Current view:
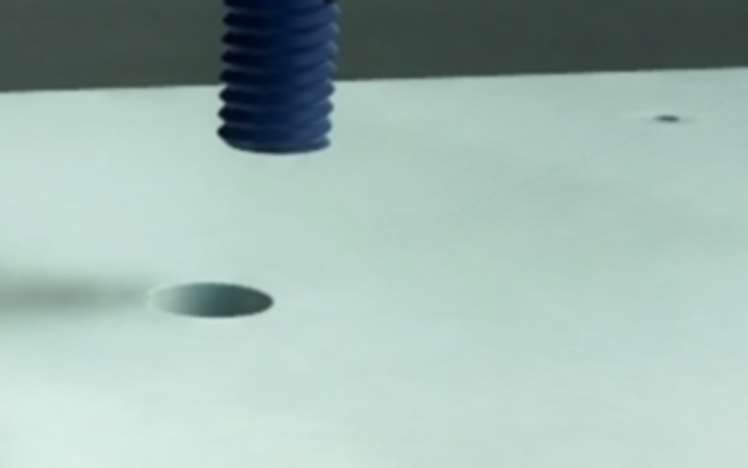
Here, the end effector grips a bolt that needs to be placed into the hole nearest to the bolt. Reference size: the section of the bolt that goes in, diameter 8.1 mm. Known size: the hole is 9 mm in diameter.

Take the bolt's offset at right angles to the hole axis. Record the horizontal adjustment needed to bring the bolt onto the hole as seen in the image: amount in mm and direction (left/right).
4 mm left
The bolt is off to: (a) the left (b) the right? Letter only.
b
